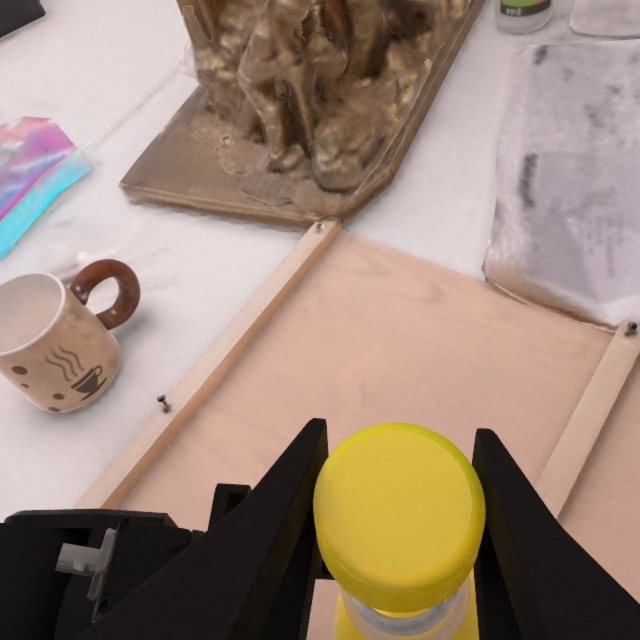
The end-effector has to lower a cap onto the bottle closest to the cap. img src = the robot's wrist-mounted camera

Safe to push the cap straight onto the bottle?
Not yet. Swing the cap's upper end 7° left, pivoting on its leading end. Shift the cap 2.7 mm left. Then push it straight on.
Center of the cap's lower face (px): (396, 526)
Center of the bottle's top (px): (397, 566)
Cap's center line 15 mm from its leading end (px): (397, 503)
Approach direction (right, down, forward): [0.20, 0.57, 0.79]
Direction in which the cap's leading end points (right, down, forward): [0.09, 0.56, 0.83]
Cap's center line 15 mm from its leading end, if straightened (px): (387, 500)
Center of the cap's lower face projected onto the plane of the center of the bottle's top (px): (409, 563)
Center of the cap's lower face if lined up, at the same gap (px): (383, 530)
